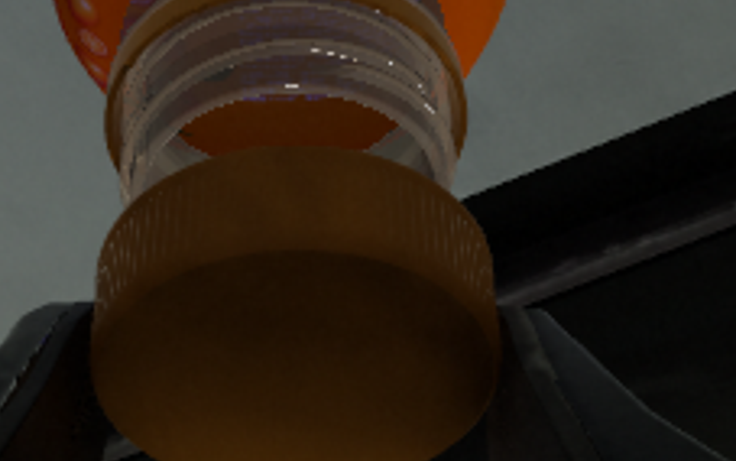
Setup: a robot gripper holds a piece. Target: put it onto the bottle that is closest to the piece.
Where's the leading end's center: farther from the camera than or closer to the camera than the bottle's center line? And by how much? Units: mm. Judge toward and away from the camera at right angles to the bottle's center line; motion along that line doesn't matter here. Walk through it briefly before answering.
Leading end at (295, 285), bottle at (289, 204)
Gap along the axis ≈ 8.3 mm
Pushed straight on, it lands at (292, 224)
Its miss has a component of 20.3 px farther from the camera
Scale that way ≈ 6.56 px/mm
Offset = 20.3 / 6.56 = 3.1 mm
Answer: 3.1 mm farther
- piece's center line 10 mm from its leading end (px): (296, 367)
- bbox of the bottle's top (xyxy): [128, 85, 450, 307]
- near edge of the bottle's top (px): (285, 83)
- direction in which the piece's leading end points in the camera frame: [-0.02, -0.65, 0.76]
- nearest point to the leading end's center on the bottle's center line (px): (291, 265)
